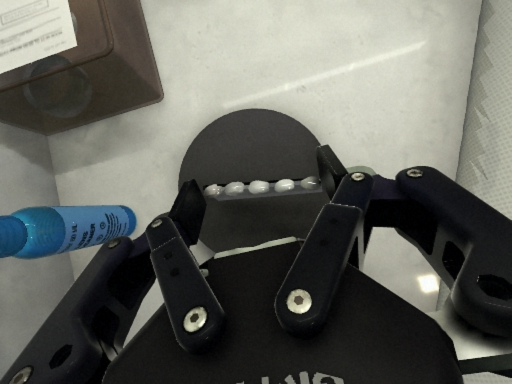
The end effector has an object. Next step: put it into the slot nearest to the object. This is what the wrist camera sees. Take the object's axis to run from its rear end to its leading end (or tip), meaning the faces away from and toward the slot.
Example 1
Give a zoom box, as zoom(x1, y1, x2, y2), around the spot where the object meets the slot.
zoom(130, 80, 400, 350)
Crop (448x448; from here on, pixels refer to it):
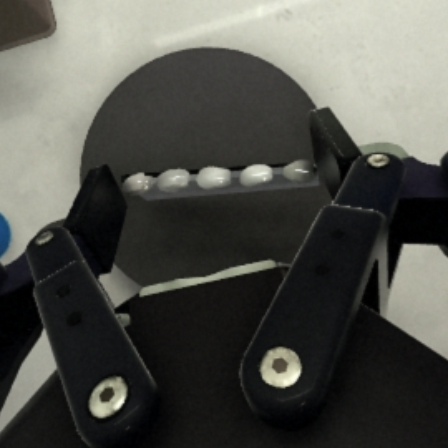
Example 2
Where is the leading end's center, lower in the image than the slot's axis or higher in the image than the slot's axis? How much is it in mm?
Lower, 8.2 mm
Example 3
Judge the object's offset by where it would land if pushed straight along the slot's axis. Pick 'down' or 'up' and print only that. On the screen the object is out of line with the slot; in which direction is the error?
down
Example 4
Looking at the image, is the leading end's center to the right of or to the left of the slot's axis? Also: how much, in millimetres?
Right, 12.1 mm
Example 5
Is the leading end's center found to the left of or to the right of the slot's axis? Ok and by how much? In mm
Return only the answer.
Right, 12.1 mm
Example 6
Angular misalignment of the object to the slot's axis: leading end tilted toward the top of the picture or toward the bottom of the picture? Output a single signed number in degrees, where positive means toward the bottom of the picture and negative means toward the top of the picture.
+7
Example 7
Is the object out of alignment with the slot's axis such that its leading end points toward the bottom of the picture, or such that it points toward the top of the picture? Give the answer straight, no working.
Down
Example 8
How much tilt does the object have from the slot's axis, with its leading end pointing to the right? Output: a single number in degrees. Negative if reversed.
+8
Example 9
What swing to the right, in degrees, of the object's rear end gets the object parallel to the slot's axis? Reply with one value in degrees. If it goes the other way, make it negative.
+8
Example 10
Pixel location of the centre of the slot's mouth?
(202,173)
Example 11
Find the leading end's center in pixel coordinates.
(228,191)
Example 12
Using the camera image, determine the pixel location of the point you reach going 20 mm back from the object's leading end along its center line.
(218,183)
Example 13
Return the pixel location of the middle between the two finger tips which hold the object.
(211,150)
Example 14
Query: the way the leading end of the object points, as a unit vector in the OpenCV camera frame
[0.24, 0.17, 0.96]
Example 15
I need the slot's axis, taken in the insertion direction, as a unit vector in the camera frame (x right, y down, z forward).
[0.11, 0.04, 0.99]
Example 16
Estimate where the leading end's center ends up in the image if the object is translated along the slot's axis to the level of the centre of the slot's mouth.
(229,191)
